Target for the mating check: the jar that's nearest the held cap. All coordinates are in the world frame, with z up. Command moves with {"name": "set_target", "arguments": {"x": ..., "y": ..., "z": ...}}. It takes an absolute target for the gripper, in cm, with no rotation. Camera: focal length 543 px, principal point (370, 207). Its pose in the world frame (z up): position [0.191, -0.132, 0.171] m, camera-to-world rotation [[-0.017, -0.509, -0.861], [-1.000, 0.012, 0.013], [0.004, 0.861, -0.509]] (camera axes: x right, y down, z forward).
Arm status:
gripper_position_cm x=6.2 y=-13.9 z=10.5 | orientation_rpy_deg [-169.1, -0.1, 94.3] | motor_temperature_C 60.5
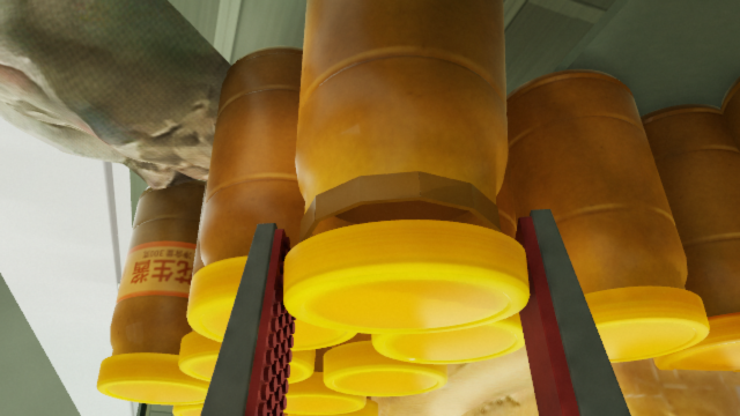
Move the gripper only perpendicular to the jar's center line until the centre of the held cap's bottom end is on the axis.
{"name": "set_target", "arguments": {"x": 5.8, "y": -13.8, "z": 10.5}}

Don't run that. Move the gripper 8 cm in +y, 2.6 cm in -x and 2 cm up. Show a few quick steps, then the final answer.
Now at x=6.2 y=-13.9 z=10.5
Move by x=-2.6 y=8.0 z=2.0
x: 6.2 - 2.6 = 3.6
y: -13.9 + 8.0 = -5.9
z: 10.5 + 2.0 = 12.5
Answer: {"name": "set_target", "arguments": {"x": 3.6, "y": -5.9, "z": 12.5}}

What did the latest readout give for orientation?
[-169.1, -0.1, 94.3]
